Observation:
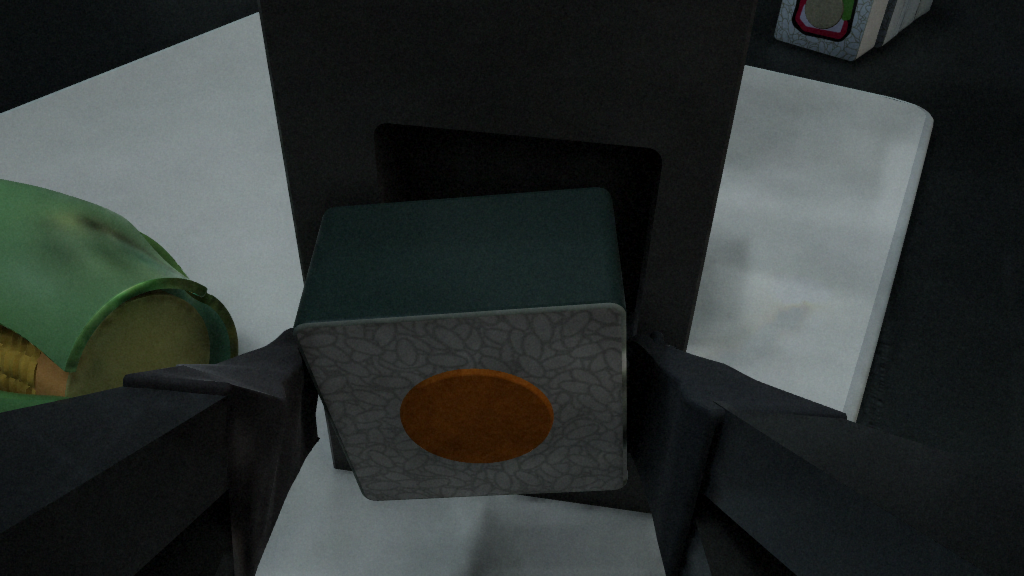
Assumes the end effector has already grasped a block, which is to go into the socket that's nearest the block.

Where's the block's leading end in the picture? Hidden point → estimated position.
(482, 292)

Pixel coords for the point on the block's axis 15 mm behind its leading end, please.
(478, 375)

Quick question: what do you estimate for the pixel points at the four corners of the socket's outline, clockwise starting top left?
(372, 121), (664, 149), (630, 370), (391, 340)

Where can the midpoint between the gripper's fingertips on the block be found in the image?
(483, 373)

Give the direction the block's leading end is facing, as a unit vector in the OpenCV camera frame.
[0.01, -0.71, 0.71]

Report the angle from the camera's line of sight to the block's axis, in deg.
45

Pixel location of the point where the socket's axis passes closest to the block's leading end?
(505, 279)

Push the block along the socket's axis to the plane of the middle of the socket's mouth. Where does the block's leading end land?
(489, 269)

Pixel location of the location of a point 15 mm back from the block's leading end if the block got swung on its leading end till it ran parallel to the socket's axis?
(460, 364)

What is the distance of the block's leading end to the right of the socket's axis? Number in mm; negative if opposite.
-2.6

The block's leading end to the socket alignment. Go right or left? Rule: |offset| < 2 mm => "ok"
right

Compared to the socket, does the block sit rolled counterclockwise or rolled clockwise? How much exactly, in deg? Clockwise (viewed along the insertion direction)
7 deg counterclockwise

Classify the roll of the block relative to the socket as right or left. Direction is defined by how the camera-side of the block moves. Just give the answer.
left

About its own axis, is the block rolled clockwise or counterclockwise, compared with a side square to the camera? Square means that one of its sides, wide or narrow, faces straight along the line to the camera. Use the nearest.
counterclockwise

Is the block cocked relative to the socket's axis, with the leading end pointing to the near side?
yes

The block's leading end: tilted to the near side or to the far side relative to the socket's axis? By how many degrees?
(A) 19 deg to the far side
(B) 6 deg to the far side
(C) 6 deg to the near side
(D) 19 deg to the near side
C

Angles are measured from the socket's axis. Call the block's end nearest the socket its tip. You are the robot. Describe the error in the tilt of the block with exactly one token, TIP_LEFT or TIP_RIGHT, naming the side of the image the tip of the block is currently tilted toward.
TIP_LEFT

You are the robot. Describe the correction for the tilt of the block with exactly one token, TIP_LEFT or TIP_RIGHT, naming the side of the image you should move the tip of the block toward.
TIP_RIGHT

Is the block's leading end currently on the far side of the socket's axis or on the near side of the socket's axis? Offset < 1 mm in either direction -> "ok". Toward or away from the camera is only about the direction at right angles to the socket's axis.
far side

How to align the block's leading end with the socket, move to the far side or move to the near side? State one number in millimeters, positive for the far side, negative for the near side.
-3.4

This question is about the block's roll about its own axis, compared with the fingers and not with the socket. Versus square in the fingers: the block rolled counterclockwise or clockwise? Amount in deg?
12 deg counterclockwise
